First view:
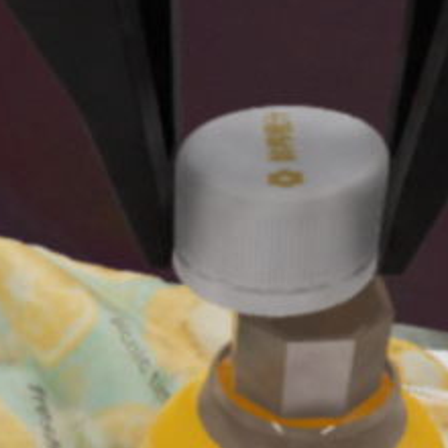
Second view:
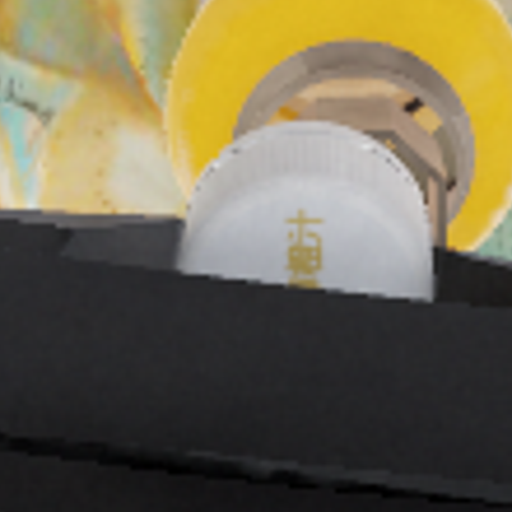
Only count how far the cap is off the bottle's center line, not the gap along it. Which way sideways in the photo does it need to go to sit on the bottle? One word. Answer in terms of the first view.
right

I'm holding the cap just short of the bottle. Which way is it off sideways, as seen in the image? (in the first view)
Left.
